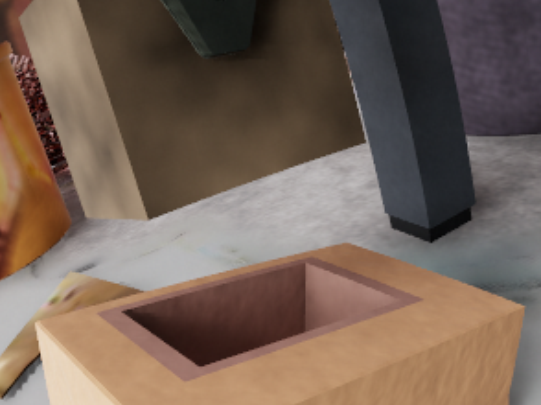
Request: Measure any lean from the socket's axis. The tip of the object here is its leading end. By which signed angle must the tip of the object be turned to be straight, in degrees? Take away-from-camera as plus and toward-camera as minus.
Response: +2°
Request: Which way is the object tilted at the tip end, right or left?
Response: Right
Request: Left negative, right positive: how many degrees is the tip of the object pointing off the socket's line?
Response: 13°
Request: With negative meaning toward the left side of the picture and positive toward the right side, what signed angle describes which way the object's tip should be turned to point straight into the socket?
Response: -13°
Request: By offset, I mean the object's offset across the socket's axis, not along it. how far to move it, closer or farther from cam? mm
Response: closer, 6 mm
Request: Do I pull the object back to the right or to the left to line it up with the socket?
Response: right
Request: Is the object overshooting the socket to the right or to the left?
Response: left
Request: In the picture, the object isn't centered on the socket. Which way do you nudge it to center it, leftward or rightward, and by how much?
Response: Rightward, 11 mm
